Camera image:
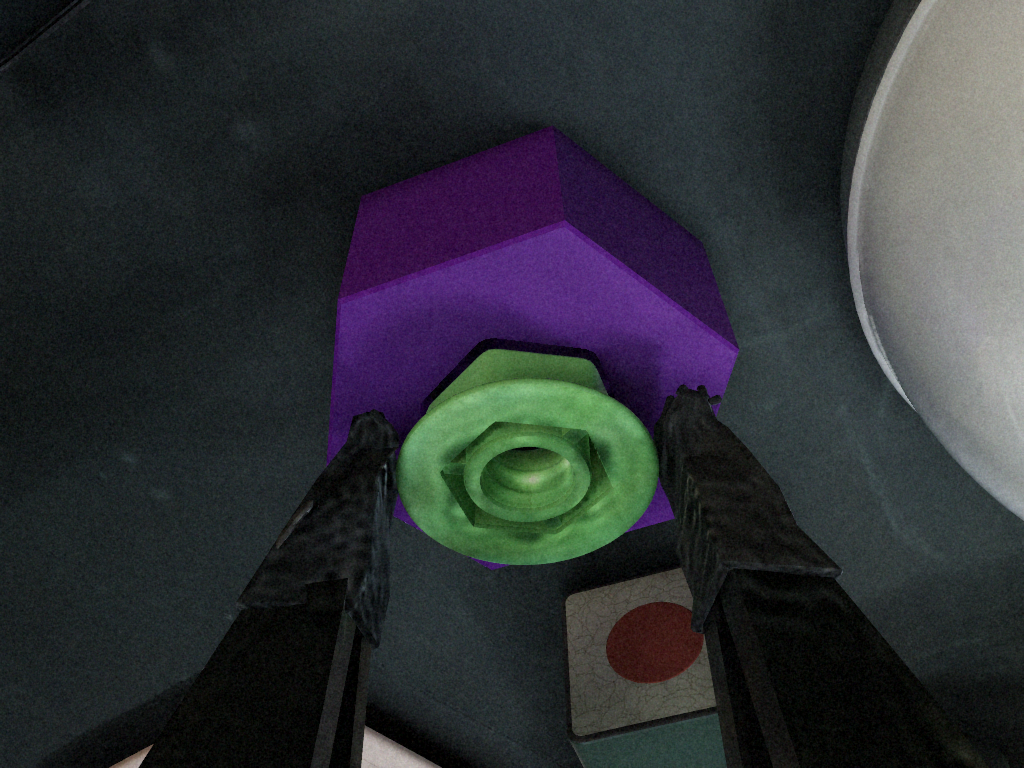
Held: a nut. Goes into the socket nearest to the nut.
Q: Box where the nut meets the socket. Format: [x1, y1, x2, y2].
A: [290, 210, 670, 590]
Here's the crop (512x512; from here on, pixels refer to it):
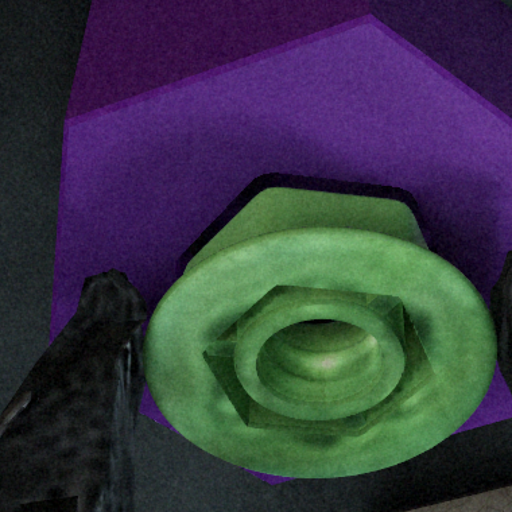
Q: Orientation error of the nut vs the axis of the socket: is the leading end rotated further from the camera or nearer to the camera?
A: nearer
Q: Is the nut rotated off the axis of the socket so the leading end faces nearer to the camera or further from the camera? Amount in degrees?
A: 5° nearer
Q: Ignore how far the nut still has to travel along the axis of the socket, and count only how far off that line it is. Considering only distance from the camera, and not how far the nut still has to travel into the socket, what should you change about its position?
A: Move it farther from the camera
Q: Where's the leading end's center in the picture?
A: (316, 278)
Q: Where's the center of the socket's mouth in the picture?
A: (314, 282)
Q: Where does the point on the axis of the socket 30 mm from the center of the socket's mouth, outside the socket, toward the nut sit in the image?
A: (323, 488)
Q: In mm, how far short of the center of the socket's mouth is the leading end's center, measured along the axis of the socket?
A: 3 mm
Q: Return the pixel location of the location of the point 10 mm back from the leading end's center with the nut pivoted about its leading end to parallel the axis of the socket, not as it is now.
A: (318, 341)
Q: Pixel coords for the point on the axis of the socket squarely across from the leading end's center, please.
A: (315, 300)
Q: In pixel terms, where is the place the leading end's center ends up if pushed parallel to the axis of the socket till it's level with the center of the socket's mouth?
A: (315, 260)
